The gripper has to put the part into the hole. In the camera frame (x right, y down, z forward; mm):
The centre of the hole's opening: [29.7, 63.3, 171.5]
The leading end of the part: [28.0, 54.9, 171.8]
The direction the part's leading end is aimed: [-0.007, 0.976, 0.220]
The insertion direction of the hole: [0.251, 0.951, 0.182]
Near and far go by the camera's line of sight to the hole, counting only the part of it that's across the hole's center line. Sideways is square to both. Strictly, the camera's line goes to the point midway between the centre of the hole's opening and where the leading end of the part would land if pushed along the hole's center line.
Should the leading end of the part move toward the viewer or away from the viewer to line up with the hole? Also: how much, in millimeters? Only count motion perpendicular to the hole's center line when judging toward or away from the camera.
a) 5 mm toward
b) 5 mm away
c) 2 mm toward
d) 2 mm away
c
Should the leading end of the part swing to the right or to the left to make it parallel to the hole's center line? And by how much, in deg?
right, 15 degrees
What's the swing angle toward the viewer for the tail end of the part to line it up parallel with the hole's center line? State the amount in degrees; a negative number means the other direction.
-1
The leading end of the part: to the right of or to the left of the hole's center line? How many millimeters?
0 mm
